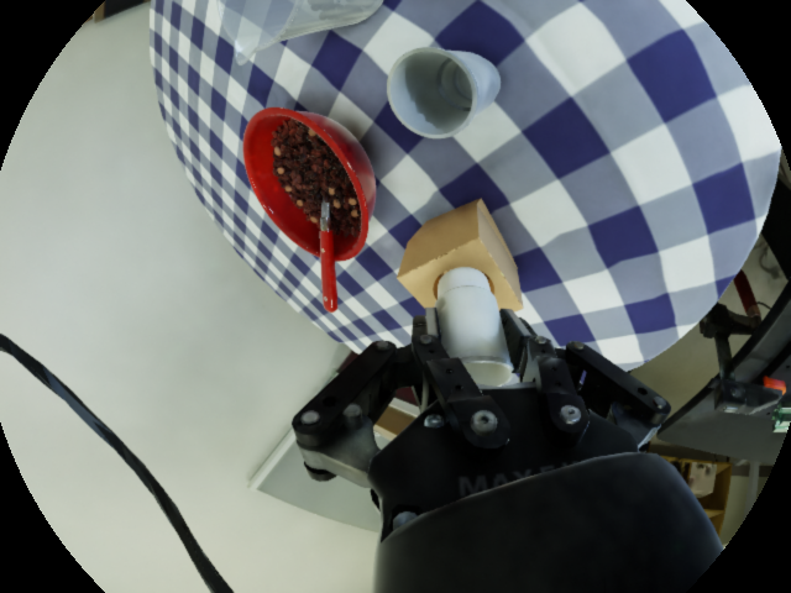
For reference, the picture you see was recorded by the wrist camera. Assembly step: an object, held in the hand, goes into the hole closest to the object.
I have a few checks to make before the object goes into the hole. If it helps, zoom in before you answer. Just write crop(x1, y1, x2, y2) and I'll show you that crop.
crop(320, 190, 550, 420)
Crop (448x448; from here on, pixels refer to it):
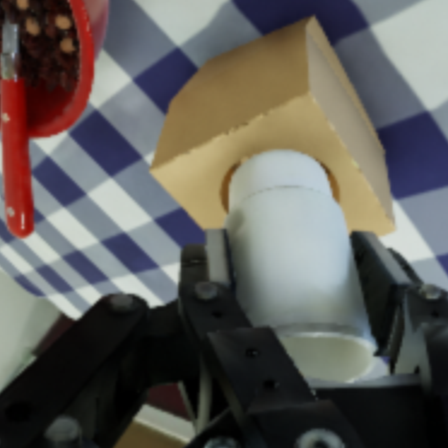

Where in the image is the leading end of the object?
(277, 177)

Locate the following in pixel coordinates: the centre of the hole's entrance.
(280, 197)

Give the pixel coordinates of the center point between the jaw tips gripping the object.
(286, 254)

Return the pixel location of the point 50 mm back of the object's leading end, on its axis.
(291, 307)

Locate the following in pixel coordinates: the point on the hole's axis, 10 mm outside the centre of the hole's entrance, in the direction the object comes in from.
(279, 216)

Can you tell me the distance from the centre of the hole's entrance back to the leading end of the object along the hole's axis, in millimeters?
6.5 mm

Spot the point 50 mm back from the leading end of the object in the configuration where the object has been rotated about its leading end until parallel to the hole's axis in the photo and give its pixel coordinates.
(269, 295)

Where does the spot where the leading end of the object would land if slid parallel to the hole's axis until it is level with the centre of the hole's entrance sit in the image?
(277, 165)

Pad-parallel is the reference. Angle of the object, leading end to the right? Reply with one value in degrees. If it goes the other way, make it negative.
-1

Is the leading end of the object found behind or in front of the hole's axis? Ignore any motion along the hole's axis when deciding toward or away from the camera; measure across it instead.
in front

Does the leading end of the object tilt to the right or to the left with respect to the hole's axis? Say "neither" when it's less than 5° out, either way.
left

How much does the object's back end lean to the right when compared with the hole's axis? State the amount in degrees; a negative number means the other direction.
8

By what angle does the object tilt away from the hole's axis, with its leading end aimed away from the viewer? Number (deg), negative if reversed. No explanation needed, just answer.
-8

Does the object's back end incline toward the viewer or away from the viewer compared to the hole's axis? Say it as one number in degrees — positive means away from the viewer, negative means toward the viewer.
8

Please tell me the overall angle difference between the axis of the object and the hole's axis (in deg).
11°
